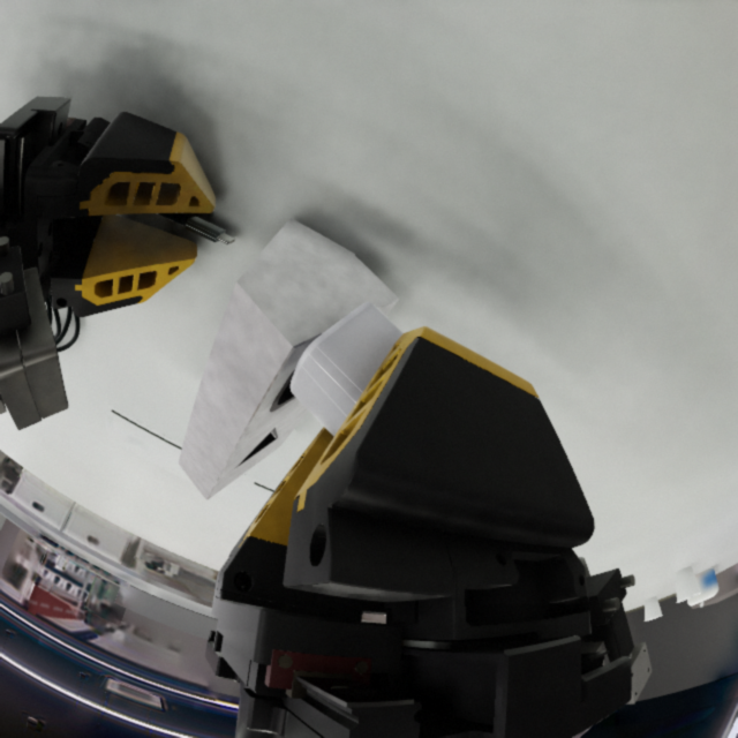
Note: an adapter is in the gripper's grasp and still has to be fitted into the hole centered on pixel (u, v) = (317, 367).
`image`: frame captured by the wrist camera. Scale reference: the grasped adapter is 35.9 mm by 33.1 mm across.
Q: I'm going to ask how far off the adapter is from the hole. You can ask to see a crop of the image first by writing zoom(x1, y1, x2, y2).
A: zoom(200, 170, 470, 440)
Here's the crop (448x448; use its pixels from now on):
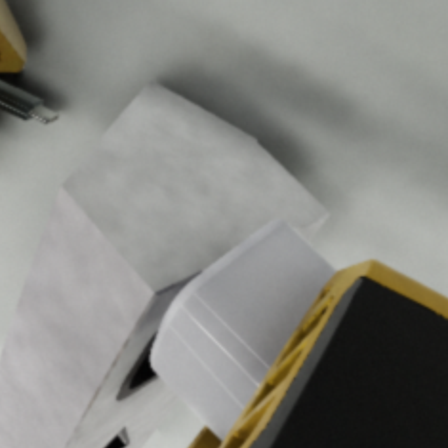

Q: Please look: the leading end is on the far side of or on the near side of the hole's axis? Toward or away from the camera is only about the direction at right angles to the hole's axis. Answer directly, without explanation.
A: Near side

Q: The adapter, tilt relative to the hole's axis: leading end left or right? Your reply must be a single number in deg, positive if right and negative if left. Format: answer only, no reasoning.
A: -2.0

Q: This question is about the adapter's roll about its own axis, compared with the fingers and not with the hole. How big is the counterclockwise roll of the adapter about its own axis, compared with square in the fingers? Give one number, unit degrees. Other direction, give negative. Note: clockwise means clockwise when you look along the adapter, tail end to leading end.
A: 14.9

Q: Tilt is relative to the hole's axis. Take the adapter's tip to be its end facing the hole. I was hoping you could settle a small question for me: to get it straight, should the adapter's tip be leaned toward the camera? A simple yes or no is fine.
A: No

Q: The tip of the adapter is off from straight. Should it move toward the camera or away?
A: away

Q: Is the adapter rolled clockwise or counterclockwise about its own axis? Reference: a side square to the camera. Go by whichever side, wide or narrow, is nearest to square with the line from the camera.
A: Clockwise

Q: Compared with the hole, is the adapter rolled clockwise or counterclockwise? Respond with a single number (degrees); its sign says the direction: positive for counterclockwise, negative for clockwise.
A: 20.2
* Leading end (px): (210,292)
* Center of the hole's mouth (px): (195,326)
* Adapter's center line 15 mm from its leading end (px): (262,345)
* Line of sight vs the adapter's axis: 78.4 degrees
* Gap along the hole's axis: 4.0 mm
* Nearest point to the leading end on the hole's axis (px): (206,338)
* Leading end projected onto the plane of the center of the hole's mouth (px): (197,278)
